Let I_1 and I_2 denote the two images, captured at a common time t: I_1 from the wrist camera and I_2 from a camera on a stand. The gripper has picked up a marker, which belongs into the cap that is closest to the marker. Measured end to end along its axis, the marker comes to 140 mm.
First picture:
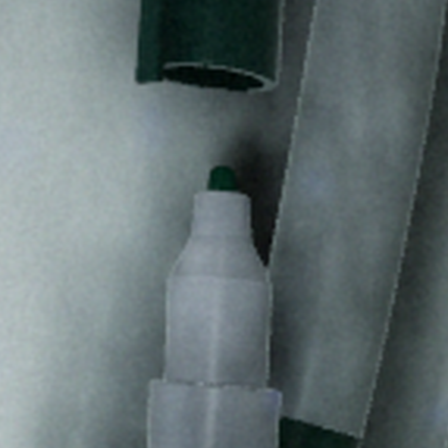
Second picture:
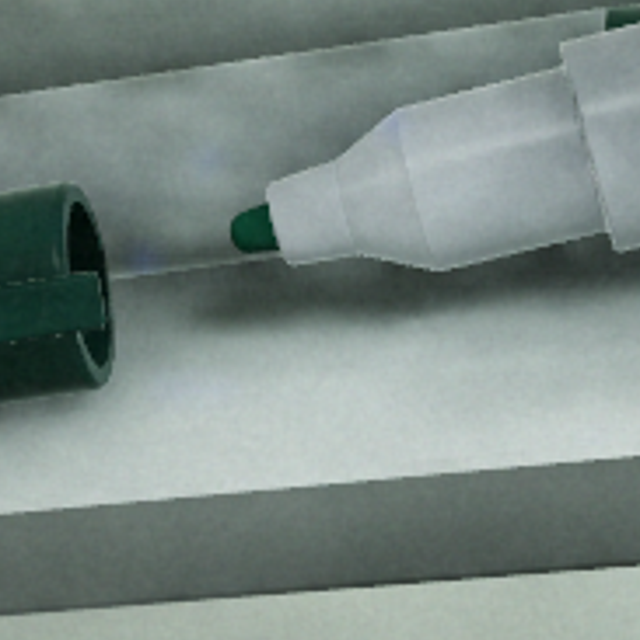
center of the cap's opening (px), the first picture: (211, 78)
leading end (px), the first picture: (222, 166)
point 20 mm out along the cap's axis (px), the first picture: (200, 219)
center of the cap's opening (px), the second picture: (89, 283)
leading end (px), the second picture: (231, 236)
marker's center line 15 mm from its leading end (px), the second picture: (406, 192)
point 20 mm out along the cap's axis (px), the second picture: (325, 246)
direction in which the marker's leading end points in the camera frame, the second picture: [-0.95, 0.26, 0.15]
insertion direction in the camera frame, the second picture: [-0.97, 0.18, 0.16]
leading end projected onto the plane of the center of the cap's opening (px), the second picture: (89, 259)
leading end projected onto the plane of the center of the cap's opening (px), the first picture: (229, 79)
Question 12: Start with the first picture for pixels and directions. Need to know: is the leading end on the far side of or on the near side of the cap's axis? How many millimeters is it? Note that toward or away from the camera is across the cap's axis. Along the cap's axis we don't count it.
0.4 mm to the near side
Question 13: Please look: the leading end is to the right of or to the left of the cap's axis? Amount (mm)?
2.4 mm right
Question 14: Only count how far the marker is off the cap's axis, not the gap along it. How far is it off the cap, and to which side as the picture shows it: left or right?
2.4 mm to the right
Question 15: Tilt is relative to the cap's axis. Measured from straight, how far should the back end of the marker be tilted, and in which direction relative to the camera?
4°, away from the camera
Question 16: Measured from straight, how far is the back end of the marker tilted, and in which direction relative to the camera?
4°, toward the camera
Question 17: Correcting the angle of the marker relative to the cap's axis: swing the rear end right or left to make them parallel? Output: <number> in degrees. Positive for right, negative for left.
-3
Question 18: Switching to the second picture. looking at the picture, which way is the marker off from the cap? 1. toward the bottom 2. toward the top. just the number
2
